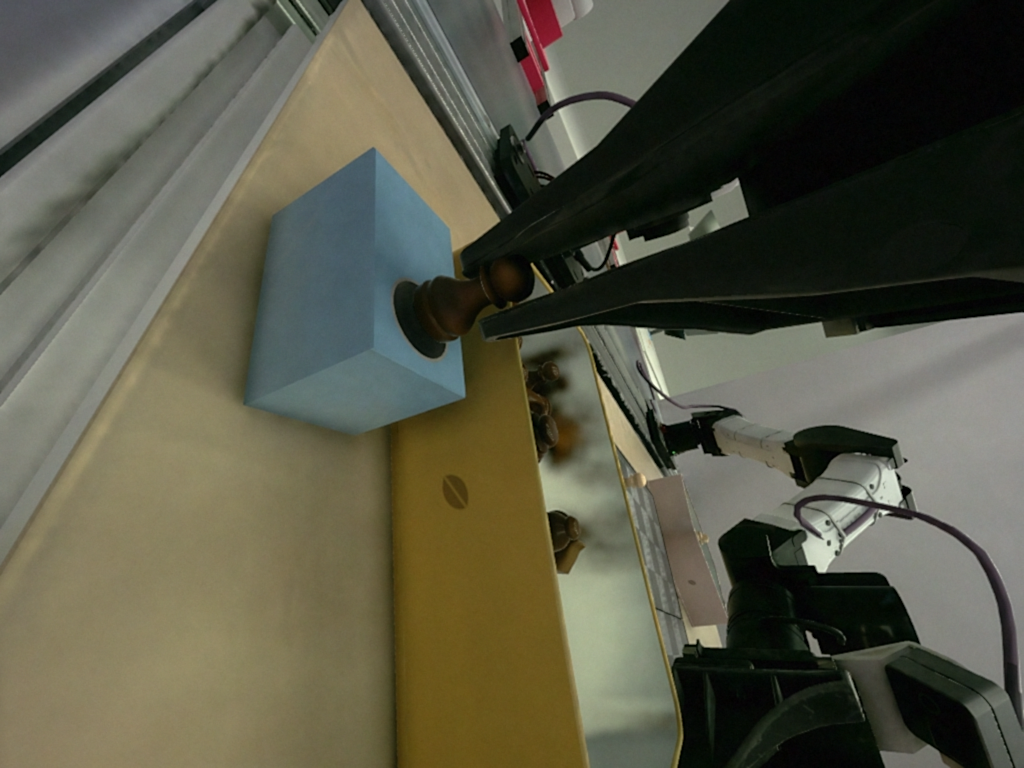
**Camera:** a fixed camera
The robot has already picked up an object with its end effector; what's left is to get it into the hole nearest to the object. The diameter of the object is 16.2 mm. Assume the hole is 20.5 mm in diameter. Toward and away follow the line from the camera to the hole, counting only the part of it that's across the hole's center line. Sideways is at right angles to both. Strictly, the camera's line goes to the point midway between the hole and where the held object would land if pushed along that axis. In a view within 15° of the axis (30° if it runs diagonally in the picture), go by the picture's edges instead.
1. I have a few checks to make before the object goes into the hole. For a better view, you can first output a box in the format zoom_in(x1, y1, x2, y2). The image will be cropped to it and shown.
zoom_in(360, 150, 620, 410)
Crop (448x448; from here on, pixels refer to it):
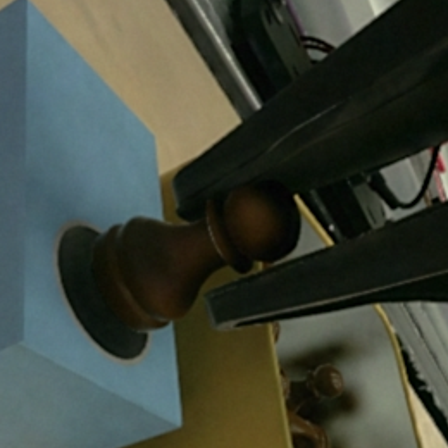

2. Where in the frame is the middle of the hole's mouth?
[106, 292]

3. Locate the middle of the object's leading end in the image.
[123, 284]

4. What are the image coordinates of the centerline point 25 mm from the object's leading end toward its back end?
[273, 215]

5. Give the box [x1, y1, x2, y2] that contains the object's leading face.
[87, 234, 155, 335]

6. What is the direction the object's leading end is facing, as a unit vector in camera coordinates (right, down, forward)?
[-0.88, 0.31, 0.37]

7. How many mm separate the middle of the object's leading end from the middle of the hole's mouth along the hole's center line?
2 mm

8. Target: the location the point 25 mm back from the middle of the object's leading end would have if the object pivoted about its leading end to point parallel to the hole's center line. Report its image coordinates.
[273, 217]

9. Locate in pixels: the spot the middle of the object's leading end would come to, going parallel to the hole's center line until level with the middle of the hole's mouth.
[114, 288]

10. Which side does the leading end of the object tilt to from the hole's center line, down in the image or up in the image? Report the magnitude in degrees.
Down, 0.7°

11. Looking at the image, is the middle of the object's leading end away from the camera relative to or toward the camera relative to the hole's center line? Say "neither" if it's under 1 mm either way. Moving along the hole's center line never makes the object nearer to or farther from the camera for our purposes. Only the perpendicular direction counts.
Away

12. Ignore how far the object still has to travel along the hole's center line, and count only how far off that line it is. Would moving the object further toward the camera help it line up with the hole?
Yes
